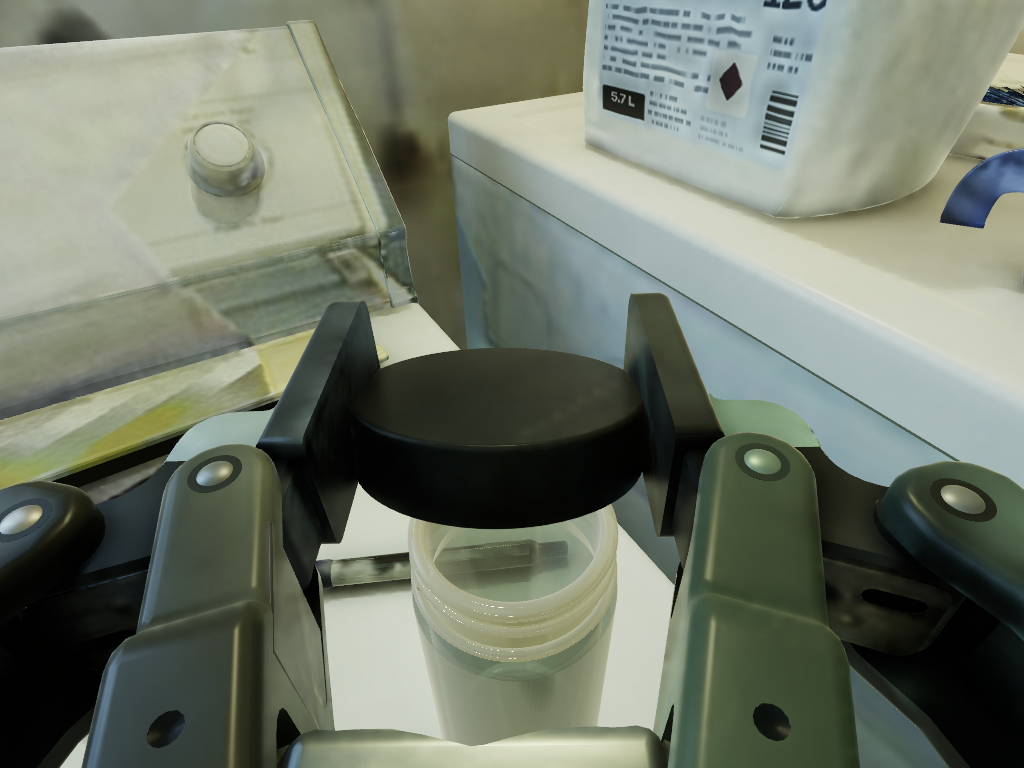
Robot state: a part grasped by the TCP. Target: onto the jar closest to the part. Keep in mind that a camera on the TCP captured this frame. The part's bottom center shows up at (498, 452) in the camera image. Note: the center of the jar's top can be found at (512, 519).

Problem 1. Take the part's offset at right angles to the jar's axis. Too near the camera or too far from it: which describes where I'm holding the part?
Too near the camera.

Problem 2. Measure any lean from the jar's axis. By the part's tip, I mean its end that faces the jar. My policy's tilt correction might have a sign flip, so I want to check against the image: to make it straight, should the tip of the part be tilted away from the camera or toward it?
The tip should be tilted away from the camera.

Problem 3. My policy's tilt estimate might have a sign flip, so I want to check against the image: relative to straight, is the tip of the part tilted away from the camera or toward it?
The tip is tilted toward the camera.

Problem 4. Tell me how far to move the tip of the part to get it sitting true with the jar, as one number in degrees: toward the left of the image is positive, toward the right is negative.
-2°

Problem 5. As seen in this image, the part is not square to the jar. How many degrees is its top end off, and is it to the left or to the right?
2 degrees, to the right

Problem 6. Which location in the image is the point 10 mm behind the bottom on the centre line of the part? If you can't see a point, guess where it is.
(497, 401)

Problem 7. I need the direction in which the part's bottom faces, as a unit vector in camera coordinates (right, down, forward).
[0.01, 0.94, 0.33]

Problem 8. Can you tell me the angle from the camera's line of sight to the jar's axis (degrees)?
39

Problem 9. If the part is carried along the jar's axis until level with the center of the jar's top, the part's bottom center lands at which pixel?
(503, 530)

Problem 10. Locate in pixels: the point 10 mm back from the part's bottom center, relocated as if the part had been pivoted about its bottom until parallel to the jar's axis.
(496, 410)

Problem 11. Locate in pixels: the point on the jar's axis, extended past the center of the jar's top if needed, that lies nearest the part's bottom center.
(509, 442)

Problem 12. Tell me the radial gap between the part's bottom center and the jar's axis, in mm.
3.3
